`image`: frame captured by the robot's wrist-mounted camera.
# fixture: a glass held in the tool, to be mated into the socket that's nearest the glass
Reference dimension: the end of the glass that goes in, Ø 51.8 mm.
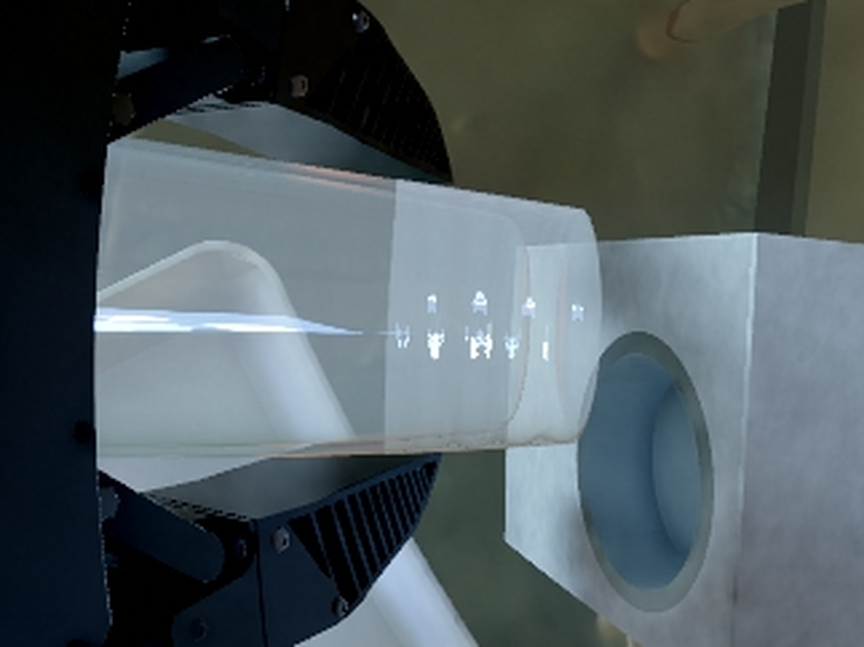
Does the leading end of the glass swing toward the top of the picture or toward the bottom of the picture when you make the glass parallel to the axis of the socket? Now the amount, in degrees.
Up, 1°

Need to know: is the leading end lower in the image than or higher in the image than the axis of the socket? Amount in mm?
Higher, 31.9 mm

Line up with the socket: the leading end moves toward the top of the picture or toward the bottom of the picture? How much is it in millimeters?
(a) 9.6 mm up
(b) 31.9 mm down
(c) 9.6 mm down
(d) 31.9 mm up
b

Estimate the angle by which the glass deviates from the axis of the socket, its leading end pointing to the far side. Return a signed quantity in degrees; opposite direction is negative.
-12

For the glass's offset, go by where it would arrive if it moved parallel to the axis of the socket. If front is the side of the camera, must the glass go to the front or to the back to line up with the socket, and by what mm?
To the back, 7.9 mm.
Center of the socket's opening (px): (635, 472)
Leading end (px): (576, 326)
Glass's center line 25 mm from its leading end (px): (457, 320)
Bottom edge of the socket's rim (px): (639, 589)
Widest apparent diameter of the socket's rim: 237 px
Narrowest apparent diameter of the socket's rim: 114 px
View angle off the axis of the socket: 62°
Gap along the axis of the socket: 17.6 mm
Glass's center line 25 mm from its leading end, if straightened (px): (462, 321)
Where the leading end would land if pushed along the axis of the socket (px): (649, 329)
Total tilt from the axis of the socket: 12°
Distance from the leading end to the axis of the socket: 32.9 mm
